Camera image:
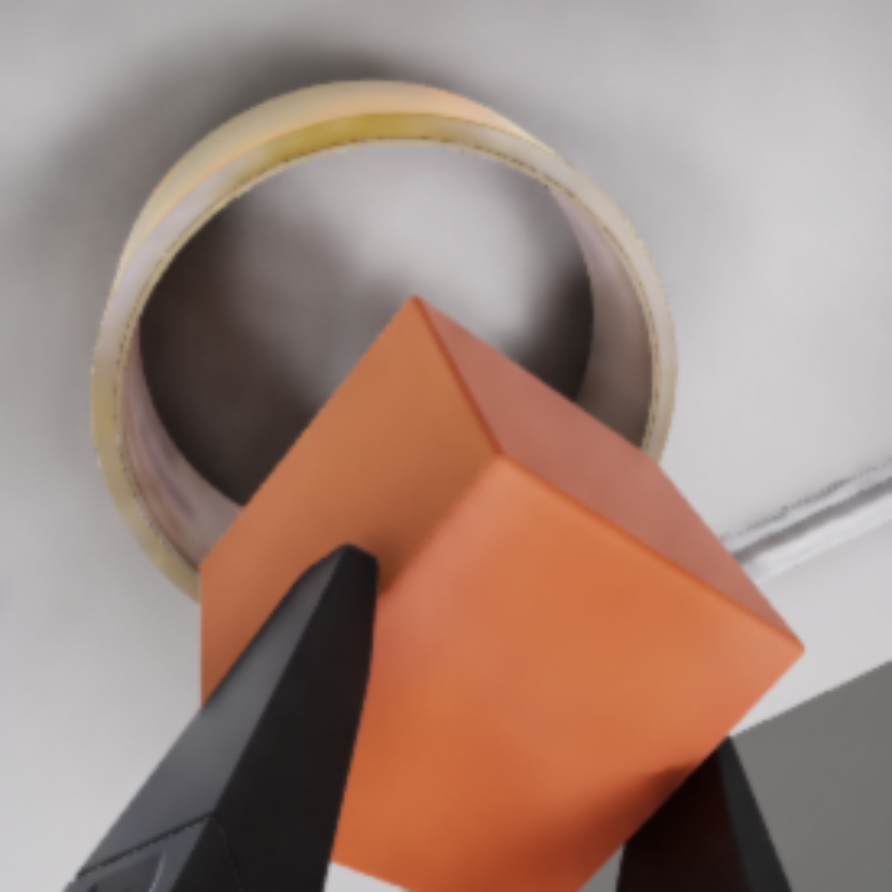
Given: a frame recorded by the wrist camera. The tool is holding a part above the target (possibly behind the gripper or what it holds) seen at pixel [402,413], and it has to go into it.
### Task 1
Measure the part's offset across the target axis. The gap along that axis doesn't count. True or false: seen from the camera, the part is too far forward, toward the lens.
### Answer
False
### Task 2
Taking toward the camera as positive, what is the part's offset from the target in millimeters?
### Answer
-16 mm
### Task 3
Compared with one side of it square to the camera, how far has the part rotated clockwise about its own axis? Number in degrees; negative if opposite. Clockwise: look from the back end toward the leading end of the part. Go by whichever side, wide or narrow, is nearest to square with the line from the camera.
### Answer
-34
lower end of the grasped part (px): [435, 510]
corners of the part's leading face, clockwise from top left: [412, 289], [656, 459], [454, 690], [197, 564]
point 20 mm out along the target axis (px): [426, 480]
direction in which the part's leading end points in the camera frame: [-0.24, -0.40, 0.88]
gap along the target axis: 3 mm
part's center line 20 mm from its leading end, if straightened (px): [462, 587]
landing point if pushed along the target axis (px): [431, 499]
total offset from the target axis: 16 mm
